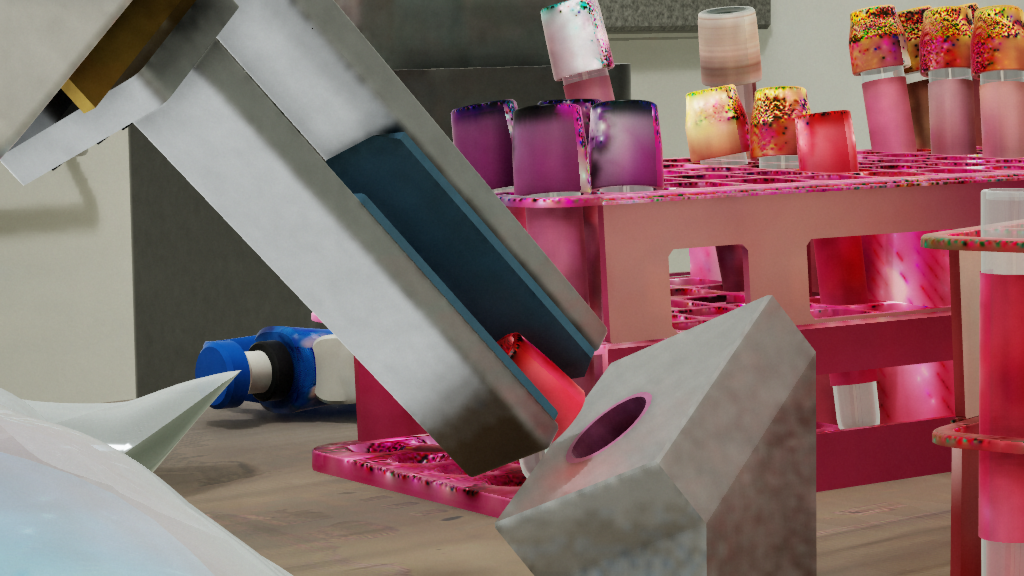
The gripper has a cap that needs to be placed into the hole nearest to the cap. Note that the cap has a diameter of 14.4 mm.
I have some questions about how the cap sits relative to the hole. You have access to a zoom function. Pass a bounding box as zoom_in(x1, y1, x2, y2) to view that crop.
zoom_in(470, 300, 710, 540)
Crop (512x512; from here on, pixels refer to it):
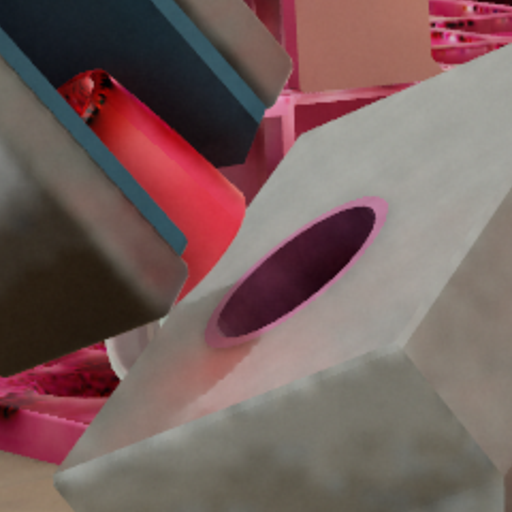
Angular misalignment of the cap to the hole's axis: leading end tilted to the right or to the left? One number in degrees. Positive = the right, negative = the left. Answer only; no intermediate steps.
7.8
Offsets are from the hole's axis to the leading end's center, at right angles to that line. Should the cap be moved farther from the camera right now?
Yes
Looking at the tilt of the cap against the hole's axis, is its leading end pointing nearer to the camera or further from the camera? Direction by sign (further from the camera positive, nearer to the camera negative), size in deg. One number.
1.3
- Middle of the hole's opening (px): (295,271)
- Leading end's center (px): (184,261)
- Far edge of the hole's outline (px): (277,249)
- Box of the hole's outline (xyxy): [216, 206, 375, 337]
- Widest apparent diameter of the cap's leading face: 176 px
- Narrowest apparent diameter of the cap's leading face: 52 px
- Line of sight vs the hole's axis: 73.1°
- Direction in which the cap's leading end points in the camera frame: [0.70, 0.67, 0.25]
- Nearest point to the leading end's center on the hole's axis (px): (241,204)
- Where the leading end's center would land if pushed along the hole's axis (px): (239,328)
